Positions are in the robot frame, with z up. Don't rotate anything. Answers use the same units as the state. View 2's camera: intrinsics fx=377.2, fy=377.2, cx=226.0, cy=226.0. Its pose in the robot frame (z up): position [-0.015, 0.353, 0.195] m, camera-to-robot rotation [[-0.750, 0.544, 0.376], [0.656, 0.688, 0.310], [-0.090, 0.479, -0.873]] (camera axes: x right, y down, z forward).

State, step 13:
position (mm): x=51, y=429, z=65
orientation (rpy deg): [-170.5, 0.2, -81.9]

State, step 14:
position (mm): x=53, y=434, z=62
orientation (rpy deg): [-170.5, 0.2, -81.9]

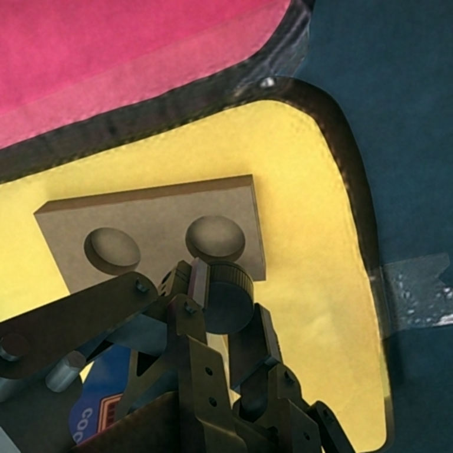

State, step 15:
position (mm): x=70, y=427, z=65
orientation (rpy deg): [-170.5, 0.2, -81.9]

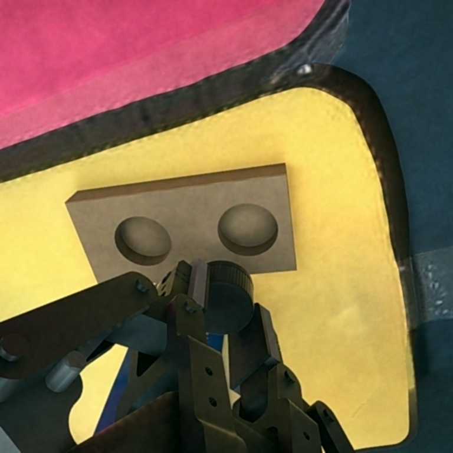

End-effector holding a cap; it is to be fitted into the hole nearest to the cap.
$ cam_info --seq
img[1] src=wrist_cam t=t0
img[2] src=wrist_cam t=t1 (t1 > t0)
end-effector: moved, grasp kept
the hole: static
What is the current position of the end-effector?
x=70, y=427, z=65
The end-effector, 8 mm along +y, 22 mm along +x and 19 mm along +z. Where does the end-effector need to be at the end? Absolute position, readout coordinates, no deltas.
x=92, y=435, z=84
